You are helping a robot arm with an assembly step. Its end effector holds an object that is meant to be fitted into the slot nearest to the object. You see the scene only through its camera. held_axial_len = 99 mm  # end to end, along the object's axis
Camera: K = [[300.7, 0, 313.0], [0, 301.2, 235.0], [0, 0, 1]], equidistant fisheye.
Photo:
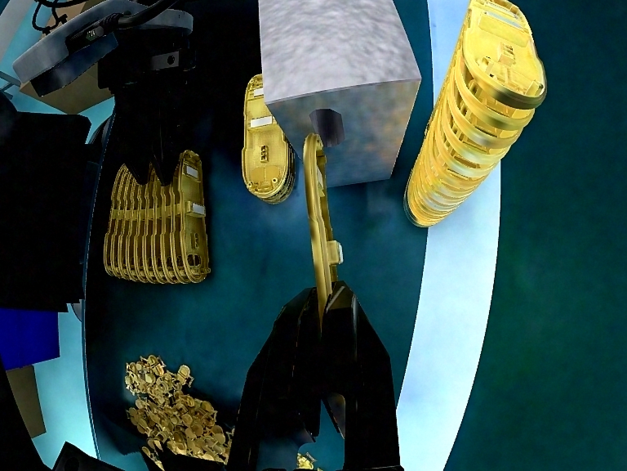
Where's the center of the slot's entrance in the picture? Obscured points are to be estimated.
(329, 130)

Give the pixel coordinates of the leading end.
(313, 138)

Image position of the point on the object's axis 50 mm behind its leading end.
(329, 263)

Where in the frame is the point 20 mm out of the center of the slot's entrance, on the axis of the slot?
(336, 177)

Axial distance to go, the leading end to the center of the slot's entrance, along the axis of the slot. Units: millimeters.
2 mm

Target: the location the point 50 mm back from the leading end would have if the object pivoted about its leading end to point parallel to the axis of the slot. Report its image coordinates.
(330, 263)

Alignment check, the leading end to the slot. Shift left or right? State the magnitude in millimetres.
Right, 7 mm

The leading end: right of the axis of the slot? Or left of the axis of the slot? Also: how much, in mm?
Left, 7 mm
